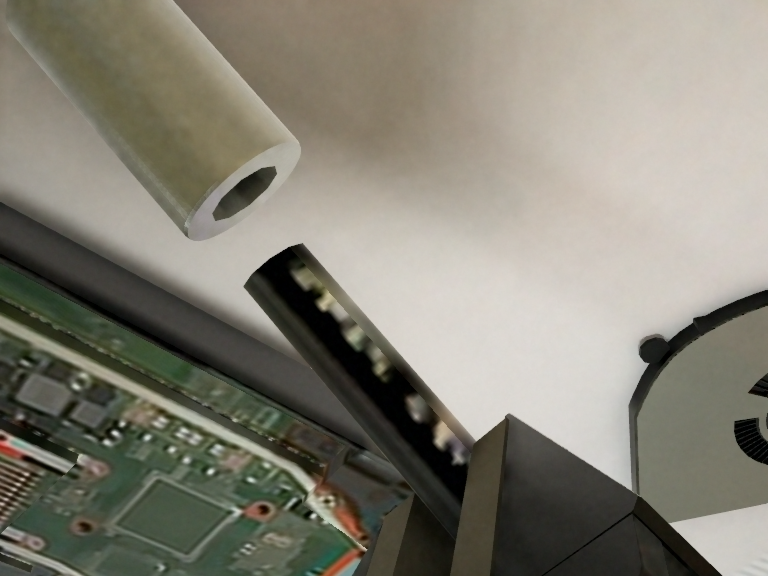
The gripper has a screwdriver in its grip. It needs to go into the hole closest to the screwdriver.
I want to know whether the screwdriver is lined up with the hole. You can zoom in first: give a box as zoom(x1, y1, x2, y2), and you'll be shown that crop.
zoom(130, 90, 550, 510)
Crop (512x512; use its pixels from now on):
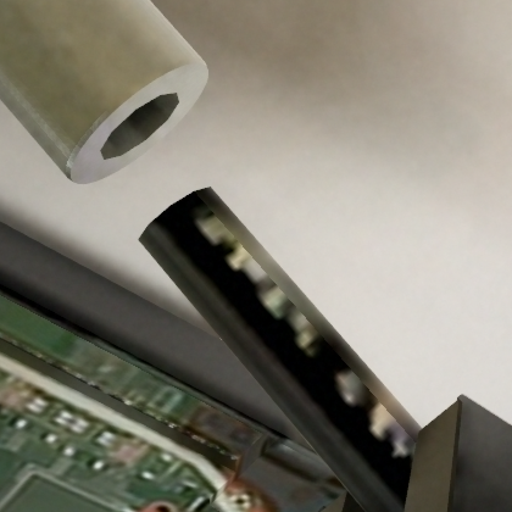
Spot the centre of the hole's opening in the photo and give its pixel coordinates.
(141, 125)
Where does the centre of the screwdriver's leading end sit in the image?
(175, 213)
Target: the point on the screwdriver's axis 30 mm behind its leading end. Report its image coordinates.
(354, 422)
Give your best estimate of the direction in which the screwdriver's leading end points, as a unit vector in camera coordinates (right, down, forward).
[-0.66, -0.75, 0.09]
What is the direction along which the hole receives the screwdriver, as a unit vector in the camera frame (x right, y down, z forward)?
[-0.66, -0.75, 0.10]
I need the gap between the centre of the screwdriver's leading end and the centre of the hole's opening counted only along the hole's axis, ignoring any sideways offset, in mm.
10.9 mm
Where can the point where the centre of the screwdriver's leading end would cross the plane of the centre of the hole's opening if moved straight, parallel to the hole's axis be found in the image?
(112, 140)
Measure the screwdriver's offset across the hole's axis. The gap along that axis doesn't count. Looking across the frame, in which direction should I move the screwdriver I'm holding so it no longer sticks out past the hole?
To the right.
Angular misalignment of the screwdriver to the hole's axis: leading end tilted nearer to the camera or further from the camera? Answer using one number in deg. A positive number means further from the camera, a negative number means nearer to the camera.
-1
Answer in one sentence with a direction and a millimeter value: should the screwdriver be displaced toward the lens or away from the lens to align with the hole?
It should be displaced 2.6 mm away from the lens.
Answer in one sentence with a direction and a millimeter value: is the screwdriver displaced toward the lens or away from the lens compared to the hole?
It is displaced 2.6 mm toward the lens.
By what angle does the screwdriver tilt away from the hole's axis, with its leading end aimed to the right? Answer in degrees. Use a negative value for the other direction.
0
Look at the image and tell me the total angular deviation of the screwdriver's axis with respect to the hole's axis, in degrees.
1 degree
